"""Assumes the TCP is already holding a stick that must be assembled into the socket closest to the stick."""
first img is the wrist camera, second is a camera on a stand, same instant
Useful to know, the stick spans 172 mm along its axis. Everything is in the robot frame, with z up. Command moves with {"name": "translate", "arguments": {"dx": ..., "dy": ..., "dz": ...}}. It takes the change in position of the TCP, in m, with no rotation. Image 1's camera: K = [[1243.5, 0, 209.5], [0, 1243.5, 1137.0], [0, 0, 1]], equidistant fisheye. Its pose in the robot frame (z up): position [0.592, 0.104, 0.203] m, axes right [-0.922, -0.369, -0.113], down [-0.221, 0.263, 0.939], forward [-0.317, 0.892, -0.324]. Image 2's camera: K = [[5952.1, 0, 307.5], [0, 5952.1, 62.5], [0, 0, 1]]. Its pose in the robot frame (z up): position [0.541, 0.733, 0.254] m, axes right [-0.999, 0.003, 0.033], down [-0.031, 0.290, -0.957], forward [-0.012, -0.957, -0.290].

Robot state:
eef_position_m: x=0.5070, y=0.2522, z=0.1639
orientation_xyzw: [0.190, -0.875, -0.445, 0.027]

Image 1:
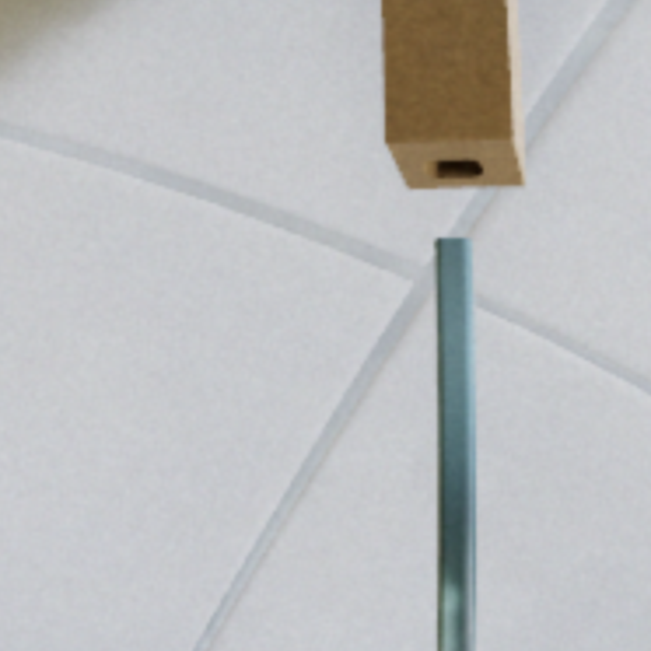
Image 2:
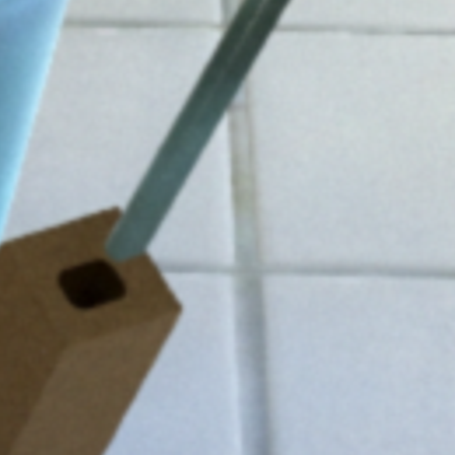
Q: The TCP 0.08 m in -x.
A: {"name": "translate", "arguments": {"dx": -0.0800, "dy": 0.0000, "dz": 0.0000}}
